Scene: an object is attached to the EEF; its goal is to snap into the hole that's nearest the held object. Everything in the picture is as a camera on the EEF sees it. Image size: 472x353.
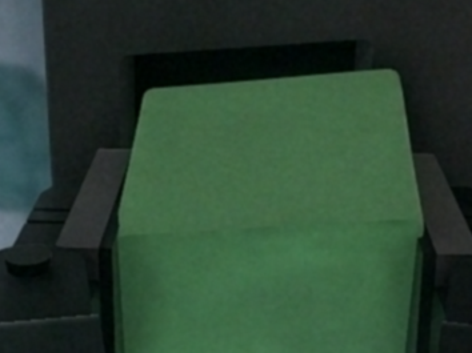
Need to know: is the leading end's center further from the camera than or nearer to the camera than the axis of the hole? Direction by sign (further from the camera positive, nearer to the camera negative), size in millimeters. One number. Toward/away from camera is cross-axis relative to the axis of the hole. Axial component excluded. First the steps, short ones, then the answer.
Leading end at [269, 175], hole at [242, 153]
Gap along the axis ≈ 3.1 mm
Pushed straight in, it lands at [269, 166]
Its miss has a component of 13.3 px further from the camera
Scale that way ≈ 5.73 px/mm
Offset = 13.3 / 5.73 = 2.3 mm
Answer: 2.3

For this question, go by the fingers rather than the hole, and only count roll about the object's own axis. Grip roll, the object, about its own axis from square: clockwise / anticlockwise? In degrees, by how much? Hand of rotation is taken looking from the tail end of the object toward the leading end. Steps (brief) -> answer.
Across its leading end, its midline runs from [148, 174] to [391, 176]
Square in the fingers, that would run from [148, 173] to [391, 177]
So it's rolled about 1° anticlockwise
Answer: anticlockwise, 1°

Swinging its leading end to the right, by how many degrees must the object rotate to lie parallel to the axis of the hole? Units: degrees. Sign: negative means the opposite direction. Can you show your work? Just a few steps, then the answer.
Leading end at [269, 175]
30 mm back along its center line: [271, 296]
If it were straight, that would be at [273, 277]
The difference has a component of 2.5 px to the left
At about 7.66 px/mm, that's 2.5 / 7.66 = 0.3 mm
Its tail end leans asin(0.3 / 30) = 1° that way, so its leading end points to the right
Answer: -1

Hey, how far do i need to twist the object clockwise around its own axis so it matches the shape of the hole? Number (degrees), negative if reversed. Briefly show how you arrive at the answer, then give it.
Across its leading end, its midline runs from [148, 174] to [391, 176]
Matched to the hole, that would run from [148, 172] to [390, 178]
So it's rolled about 1° anticlockwise
Answer: 1

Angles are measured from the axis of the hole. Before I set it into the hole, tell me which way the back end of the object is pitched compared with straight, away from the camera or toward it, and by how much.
Away from the camera by 6°

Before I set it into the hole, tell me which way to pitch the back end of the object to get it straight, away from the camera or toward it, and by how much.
Toward the camera by 6°

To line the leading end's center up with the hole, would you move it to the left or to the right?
left

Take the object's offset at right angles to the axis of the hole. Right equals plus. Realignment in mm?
-4.1 mm
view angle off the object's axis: 32°
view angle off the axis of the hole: 25°
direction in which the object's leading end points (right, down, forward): [0.02, -0.49, 0.87]
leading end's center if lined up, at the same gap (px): [242, 162]
